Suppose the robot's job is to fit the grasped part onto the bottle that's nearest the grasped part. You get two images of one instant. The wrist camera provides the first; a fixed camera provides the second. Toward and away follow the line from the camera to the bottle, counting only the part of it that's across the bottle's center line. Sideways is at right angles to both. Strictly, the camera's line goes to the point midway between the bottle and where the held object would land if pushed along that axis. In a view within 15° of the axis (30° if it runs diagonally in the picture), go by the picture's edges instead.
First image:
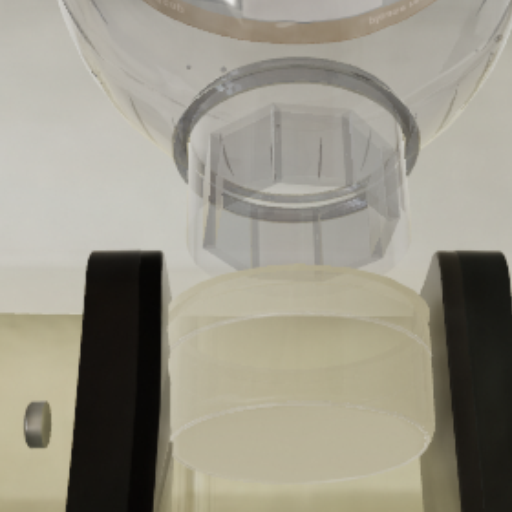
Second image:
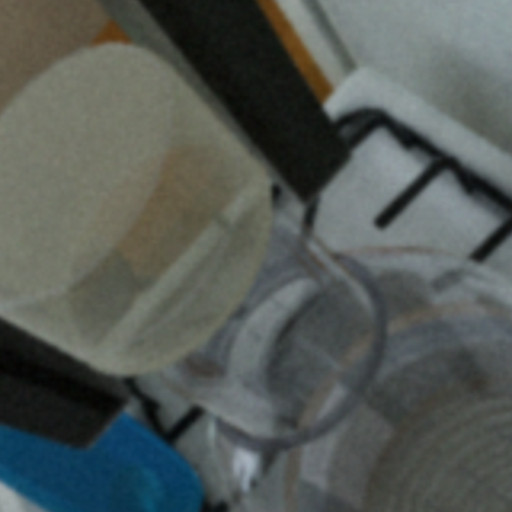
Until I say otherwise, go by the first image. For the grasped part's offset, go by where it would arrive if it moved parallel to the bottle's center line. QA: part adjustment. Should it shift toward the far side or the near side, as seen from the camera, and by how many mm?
Far side, 0.7 mm

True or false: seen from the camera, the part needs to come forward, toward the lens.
False

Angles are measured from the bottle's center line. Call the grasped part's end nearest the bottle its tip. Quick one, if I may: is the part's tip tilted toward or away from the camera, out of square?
Toward

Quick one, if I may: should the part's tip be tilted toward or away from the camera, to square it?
Away

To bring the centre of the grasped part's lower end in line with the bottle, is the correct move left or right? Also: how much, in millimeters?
0.5 mm right

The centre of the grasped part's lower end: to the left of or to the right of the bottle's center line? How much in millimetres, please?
0.5 mm left
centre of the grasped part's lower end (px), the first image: (297, 324)
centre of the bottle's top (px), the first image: (299, 232)
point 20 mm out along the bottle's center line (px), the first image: (305, 400)
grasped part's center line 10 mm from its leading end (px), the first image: (299, 416)
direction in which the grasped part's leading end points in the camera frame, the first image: [-0.03, -0.88, 0.47]
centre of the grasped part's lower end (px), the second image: (158, 250)
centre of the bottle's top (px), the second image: (236, 305)
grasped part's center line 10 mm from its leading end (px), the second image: (82, 191)
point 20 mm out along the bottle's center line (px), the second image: (101, 198)
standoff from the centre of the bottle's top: 11.8 mm
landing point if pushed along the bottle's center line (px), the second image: (230, 306)
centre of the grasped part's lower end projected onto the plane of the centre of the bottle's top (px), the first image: (294, 229)

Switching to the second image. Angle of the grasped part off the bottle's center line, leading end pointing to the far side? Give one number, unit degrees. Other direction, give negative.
4

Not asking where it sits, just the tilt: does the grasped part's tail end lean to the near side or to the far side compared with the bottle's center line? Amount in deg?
4° to the near side
